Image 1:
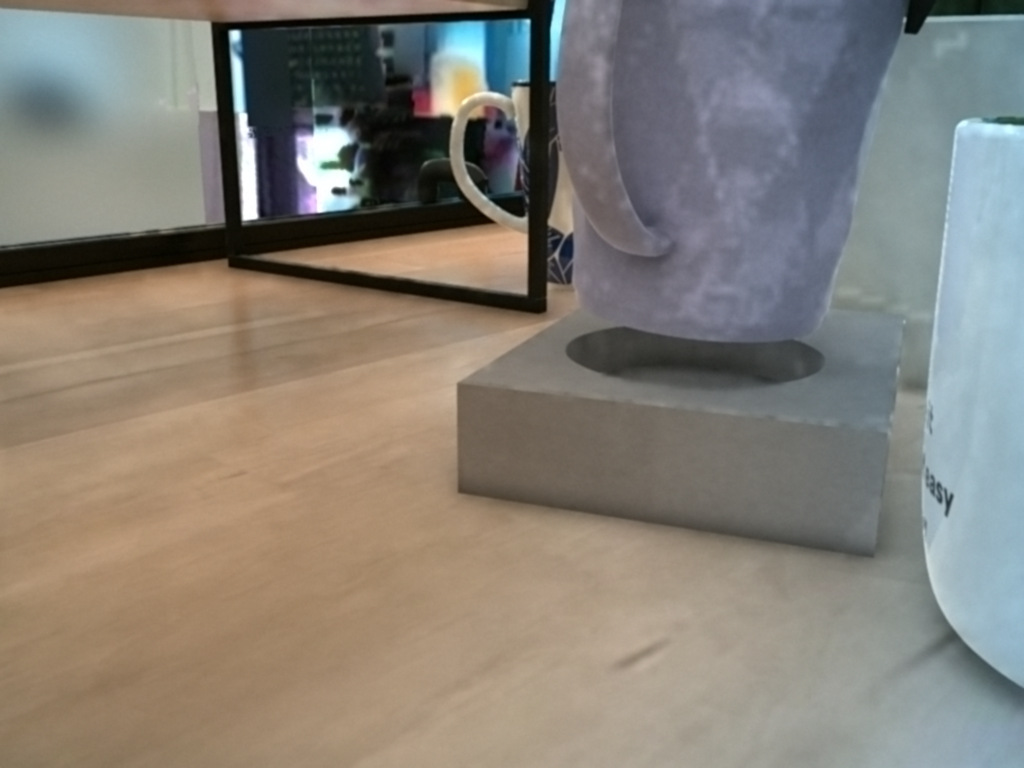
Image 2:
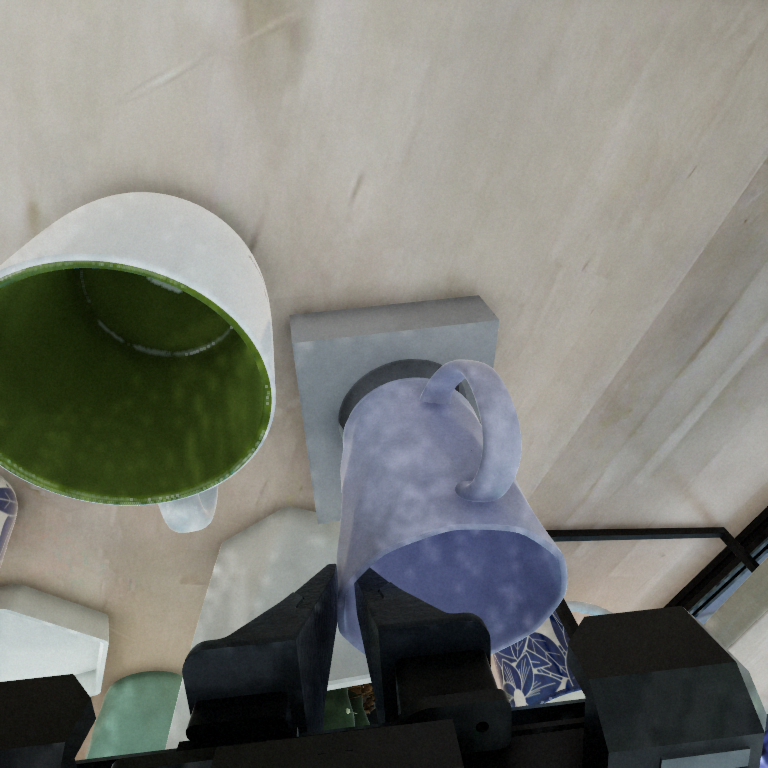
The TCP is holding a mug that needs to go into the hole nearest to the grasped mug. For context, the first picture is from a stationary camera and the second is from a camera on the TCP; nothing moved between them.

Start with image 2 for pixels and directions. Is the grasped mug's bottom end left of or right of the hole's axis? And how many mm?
left, 0.4 mm

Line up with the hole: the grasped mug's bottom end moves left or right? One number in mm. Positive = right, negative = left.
0.4

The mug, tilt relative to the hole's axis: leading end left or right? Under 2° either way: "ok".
right

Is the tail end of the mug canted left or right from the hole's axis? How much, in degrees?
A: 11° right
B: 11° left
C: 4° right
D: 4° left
D

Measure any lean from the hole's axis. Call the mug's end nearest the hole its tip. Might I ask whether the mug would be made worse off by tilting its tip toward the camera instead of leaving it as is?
No

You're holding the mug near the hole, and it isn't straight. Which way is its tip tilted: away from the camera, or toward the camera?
away

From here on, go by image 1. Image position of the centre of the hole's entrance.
[692, 351]

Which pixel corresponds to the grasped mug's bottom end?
[696, 307]

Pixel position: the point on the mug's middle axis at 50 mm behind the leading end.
[719, 124]

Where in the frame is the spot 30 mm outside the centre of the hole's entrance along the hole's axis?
[698, 246]

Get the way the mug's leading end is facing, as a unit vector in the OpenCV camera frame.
[-0.07, 0.94, 0.32]

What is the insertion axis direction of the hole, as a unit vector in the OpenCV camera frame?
[0.00, 0.96, 0.28]

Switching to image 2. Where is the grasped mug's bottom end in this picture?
[409, 431]

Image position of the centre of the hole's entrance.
[403, 415]

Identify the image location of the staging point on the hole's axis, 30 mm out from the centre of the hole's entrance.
[417, 451]

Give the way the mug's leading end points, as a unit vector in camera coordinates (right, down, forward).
[-0.12, -0.55, 0.83]

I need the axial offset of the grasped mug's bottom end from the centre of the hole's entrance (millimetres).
12.8 mm

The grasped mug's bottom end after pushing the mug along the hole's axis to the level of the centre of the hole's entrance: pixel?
[403, 416]

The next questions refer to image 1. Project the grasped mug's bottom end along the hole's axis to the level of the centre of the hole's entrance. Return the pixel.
[694, 351]

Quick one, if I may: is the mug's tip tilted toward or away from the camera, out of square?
Away
